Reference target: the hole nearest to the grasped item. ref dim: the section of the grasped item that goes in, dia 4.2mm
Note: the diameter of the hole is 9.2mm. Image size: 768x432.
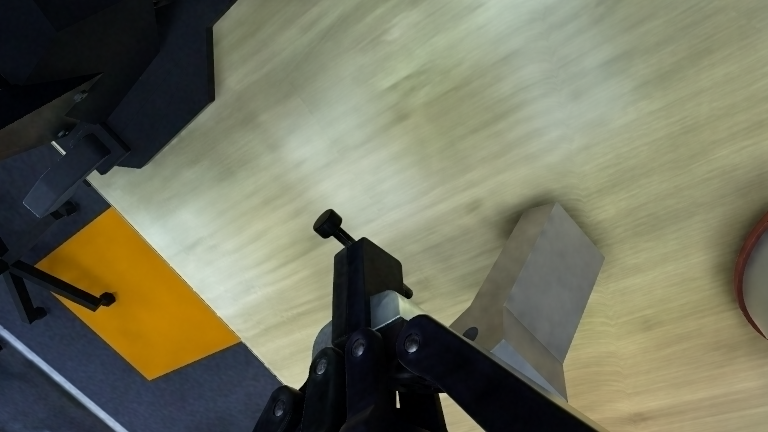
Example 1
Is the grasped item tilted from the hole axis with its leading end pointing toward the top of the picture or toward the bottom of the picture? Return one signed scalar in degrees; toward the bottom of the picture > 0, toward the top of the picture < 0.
-2

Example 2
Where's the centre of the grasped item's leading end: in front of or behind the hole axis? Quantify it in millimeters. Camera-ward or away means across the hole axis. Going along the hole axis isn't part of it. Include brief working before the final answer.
Leading end at (410, 295), hole at (469, 336)
Gap along the axis ≈ 31.3 mm
Pushed straight in, it lands at (462, 345)
Its miss has a component of 1.3 px toward the viewer
Scale that way ≈ 1.4 px/mm
Offset = 1.3 / 1.4 = 0.9 mm
Answer: In front, 0.9 mm

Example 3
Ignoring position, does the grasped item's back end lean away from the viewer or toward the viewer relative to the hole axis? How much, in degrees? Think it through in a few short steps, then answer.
If it were straight, the grasped item would be seen about 67° from end-on
It's seen about 57° from end-on
Its back end leans 67 - 57 = 10° toward the viewer, so its leading end points away from the viewer
Answer: Toward, 10 degrees

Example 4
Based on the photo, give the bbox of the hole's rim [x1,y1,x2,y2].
[460, 326, 478, 345]

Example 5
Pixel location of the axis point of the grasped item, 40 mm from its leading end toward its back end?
(336, 231)

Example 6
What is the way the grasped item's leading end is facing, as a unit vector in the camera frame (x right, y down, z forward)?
[0.67, 0.63, 0.39]
